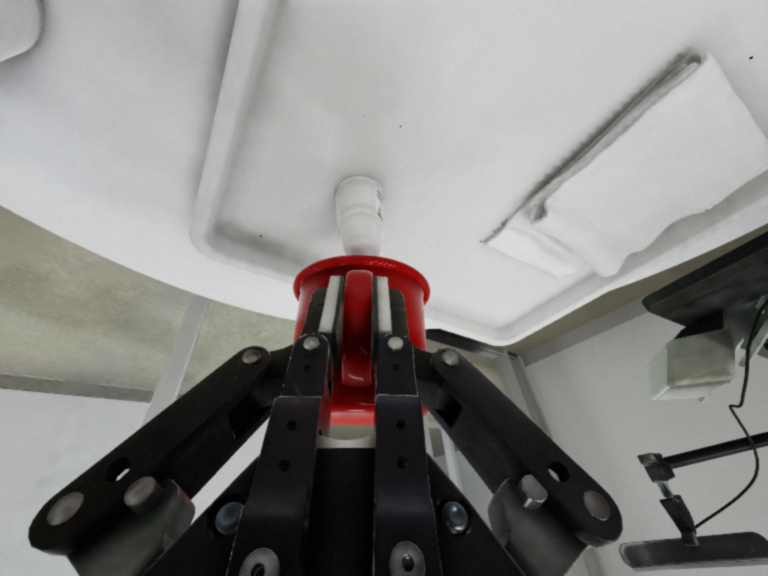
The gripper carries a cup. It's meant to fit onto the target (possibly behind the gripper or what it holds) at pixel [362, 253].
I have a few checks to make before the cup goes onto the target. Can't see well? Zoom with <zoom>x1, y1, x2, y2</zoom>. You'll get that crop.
<zoom>240, 210, 470, 440</zoom>
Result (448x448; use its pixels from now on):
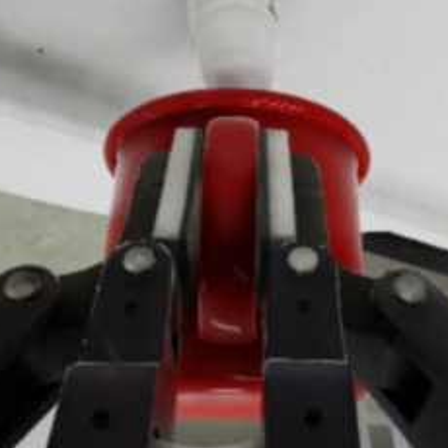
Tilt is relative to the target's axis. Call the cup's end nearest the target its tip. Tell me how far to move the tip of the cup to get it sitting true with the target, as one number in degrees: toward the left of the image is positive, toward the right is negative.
4°
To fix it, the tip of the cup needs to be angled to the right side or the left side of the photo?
It needs to be angled to the left side.
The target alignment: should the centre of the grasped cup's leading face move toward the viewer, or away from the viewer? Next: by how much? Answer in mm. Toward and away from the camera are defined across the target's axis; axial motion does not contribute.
toward, 1.2 mm
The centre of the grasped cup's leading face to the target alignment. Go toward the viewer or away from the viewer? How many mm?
toward, 1.2 mm
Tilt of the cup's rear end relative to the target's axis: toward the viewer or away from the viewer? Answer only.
away
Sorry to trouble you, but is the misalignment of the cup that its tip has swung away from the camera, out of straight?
No
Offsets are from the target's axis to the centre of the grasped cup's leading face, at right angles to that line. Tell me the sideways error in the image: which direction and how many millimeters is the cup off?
Left, 1.5 mm
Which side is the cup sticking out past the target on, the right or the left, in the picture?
left
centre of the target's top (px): [238, 84]
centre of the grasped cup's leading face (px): [238, 158]
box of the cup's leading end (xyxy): [105, 83, 367, 209]
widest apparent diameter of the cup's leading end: 262 px
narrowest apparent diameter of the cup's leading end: 126 px
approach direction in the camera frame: [-0.08, -0.78, 0.62]
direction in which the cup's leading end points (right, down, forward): [0.00, -0.87, 0.49]
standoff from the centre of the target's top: 35.7 mm
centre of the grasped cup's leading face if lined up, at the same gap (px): [242, 156]
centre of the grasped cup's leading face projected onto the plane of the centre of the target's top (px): [235, 86]
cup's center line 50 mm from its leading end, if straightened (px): [244, 289]
